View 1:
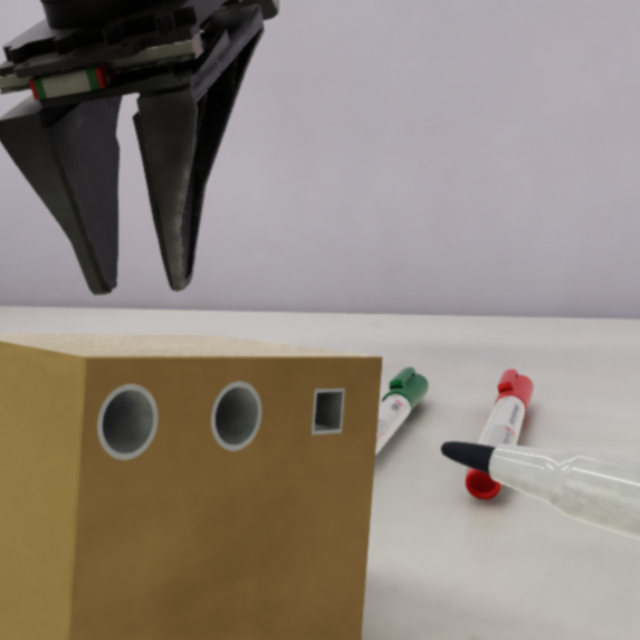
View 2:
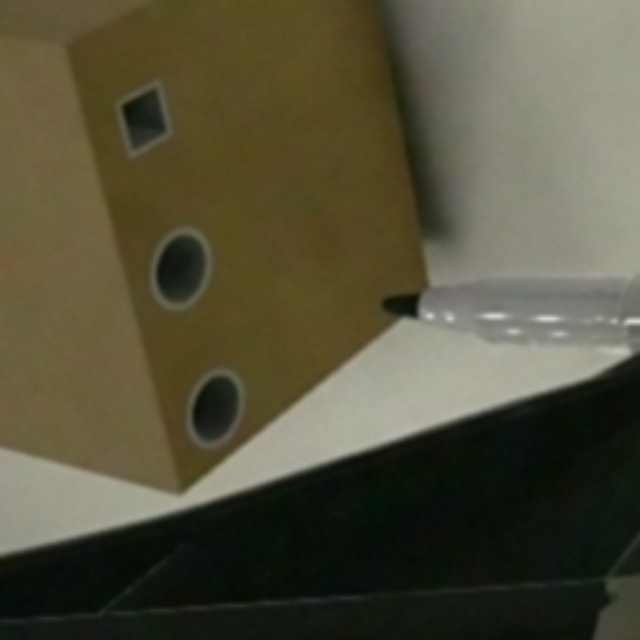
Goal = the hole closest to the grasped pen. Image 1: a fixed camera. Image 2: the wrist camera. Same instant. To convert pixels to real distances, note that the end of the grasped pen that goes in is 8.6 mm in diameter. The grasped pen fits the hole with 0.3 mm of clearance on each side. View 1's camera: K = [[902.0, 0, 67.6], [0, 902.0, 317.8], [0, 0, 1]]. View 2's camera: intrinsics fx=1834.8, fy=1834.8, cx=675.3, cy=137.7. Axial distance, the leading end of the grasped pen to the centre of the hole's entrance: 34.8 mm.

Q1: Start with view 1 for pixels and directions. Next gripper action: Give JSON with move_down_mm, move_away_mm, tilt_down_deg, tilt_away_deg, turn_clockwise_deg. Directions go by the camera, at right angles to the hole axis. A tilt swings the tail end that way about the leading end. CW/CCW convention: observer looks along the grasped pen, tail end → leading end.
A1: {"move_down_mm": 1.9, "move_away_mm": -1.1, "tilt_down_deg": -3, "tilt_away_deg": -7, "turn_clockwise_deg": 0}
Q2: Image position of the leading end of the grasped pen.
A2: [441, 447]
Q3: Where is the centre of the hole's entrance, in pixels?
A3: [237, 416]
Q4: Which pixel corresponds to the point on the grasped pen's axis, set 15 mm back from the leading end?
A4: [567, 480]
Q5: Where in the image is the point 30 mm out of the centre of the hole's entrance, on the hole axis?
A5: [401, 453]
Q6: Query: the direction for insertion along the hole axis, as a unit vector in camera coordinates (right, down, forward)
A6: [-0.56, -0.07, 0.83]
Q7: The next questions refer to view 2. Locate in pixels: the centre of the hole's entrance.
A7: [181, 268]
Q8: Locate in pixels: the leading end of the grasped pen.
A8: [381, 305]
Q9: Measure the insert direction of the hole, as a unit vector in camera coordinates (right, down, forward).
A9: [-0.87, -0.11, 0.48]
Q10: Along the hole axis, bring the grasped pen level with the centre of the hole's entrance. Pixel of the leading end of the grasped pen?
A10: [170, 265]
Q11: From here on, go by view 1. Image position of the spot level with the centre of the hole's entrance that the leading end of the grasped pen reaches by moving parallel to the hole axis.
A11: [244, 405]
